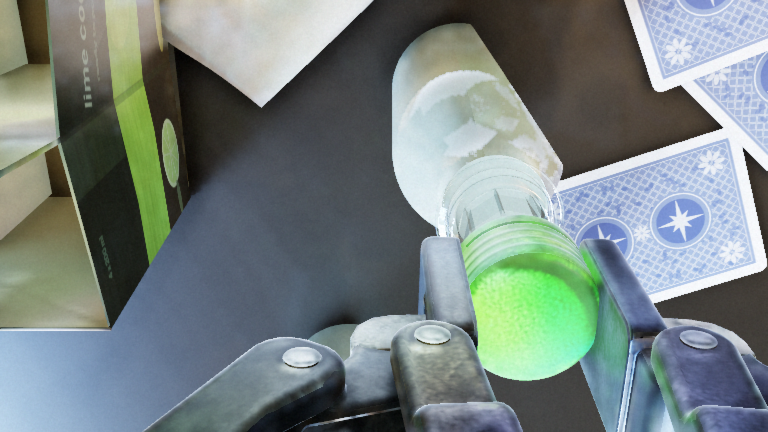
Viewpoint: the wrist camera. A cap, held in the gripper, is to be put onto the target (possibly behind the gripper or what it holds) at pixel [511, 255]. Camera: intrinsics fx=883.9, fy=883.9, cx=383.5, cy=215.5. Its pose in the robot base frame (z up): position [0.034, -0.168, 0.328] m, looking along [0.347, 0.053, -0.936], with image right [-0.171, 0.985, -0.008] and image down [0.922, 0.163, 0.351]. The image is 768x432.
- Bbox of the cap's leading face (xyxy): [448, 214, 583, 336]
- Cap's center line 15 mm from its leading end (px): [528, 313]
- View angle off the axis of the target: 24 degrees
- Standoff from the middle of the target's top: 15 mm
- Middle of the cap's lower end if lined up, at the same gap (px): [520, 285]
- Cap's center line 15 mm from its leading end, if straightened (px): [527, 312]
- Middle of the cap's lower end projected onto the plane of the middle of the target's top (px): [506, 247]

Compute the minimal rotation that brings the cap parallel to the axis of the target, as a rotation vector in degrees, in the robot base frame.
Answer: [1, -1, 0]

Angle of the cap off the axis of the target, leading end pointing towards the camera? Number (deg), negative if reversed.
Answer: +1

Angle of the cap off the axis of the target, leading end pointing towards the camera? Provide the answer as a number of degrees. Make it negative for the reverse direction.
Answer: +1

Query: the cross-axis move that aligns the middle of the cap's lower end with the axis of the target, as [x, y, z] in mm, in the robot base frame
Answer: [1.6, 1.3, 0.0]

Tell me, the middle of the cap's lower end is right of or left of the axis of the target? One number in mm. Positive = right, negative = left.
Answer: 0

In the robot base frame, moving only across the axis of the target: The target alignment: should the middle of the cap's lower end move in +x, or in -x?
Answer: +x

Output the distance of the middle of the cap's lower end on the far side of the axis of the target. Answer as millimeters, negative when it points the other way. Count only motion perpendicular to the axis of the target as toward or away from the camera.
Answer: -2

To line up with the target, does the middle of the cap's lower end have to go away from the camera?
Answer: Yes
